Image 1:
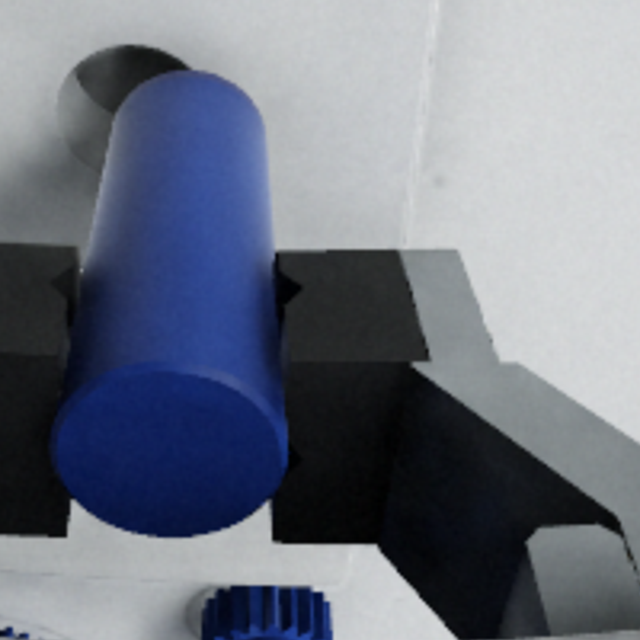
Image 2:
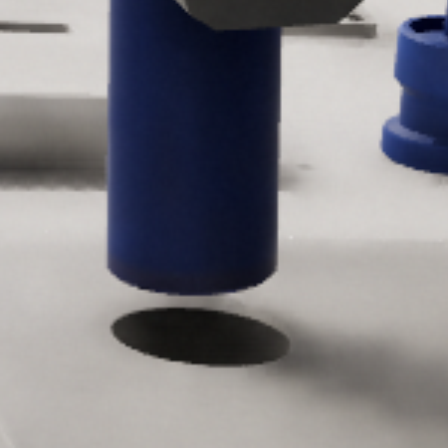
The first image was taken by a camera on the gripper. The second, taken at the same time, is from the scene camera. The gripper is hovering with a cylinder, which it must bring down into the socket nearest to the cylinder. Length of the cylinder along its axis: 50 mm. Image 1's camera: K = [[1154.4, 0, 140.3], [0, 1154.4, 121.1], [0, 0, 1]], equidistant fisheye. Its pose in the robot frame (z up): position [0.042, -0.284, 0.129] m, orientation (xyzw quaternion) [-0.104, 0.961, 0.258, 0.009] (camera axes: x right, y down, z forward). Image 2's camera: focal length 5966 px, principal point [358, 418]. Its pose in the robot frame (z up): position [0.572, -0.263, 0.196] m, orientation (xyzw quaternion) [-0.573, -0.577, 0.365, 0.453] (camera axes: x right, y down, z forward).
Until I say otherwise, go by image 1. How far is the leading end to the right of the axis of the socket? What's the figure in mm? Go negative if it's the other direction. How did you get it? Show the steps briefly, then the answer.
Leading end at [188, 139], socket at [133, 116]
Gap along the axis ≈ 4.5 mm
Pushed straight in, it lands at [190, 118]
Its miss has a component of 57.0 px right
Scale that way ≈ 9.24 px/mm
Offset = 57.0 / 9.24 = 6.2 mm
=> 6.2
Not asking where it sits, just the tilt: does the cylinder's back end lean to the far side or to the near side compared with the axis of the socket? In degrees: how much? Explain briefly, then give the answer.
If it were straight, the cylinder would be seen about 31° from end-on
It's seen about 26° from end-on
Its back end leans 31 - 26 = 5° to the near side, so its leading end points to the far side
=> Near side, 5°
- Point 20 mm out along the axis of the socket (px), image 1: [117, 220]
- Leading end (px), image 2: [191, 270]
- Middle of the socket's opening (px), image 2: [201, 335]
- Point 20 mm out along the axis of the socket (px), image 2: [222, 133]
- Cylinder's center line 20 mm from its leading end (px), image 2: [194, 68]
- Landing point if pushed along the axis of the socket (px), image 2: [187, 314]
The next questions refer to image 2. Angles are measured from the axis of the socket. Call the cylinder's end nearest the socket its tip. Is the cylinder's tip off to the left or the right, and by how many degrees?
The right, 5°
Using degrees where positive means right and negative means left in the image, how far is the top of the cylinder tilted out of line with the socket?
-5°
